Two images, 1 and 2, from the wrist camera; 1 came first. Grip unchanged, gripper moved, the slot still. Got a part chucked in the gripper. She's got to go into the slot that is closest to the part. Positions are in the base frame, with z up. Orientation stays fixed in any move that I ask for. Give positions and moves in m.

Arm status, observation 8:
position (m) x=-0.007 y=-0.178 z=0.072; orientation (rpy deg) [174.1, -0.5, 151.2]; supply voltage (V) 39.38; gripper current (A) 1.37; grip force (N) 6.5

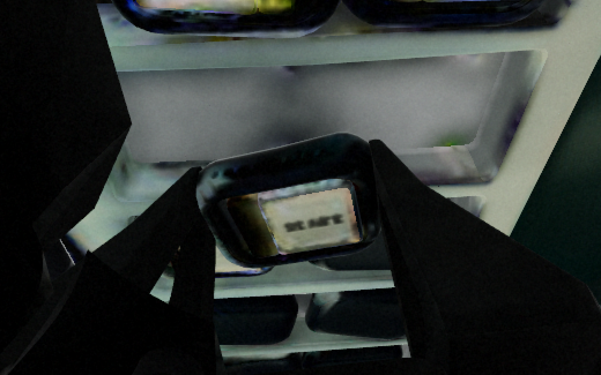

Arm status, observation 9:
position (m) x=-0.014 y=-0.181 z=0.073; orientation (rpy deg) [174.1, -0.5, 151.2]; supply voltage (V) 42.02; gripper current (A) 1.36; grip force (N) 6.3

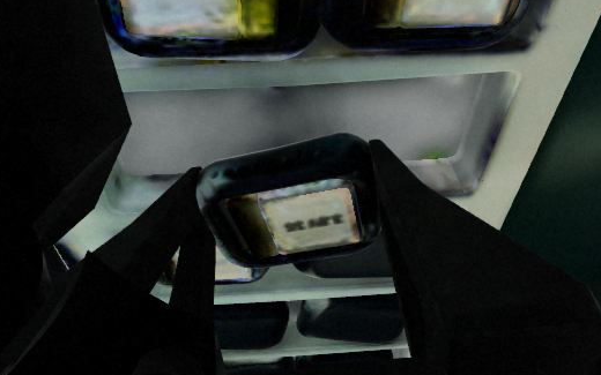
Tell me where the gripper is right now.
x=-0.014 y=-0.181 z=0.073

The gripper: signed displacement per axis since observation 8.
x=-0.007 y=-0.003 z=0.001

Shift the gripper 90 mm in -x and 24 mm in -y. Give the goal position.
x=-0.104 y=-0.205 z=0.073
